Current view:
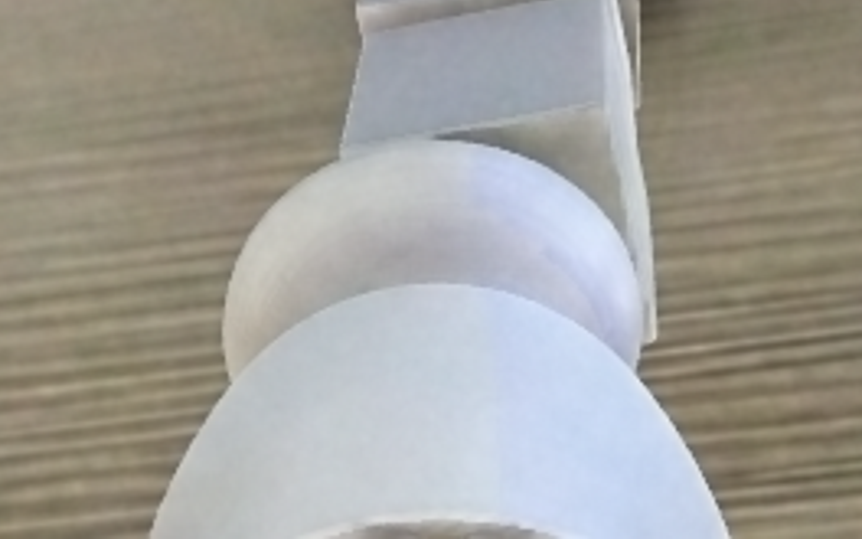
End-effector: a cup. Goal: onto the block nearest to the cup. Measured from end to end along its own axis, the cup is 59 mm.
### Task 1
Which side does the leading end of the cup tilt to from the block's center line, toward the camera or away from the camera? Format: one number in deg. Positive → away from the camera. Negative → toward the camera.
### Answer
0.5

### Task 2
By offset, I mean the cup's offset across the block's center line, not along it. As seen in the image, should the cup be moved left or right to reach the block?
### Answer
Right

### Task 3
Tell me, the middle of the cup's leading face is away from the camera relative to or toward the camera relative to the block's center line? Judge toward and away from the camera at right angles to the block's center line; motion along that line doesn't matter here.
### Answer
toward

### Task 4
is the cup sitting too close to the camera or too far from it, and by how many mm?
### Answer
too close to the camera, 1.7 mm

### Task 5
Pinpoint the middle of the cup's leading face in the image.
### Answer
(433, 321)

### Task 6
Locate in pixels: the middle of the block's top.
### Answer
(499, 253)

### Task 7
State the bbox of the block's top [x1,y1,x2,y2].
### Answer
[332, 106, 662, 392]

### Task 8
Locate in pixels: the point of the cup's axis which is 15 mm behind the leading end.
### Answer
(434, 417)

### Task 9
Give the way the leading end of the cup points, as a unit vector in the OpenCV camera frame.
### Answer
[0.00, -0.31, 0.95]

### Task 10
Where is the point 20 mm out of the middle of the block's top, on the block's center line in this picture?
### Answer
(494, 368)

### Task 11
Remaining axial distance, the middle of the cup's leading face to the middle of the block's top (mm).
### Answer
15.7 mm

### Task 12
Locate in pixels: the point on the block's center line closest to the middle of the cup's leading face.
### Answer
(495, 341)

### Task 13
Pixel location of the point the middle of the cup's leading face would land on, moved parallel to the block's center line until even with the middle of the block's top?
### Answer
(441, 235)

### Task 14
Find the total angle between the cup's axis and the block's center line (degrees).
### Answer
3.8 deg
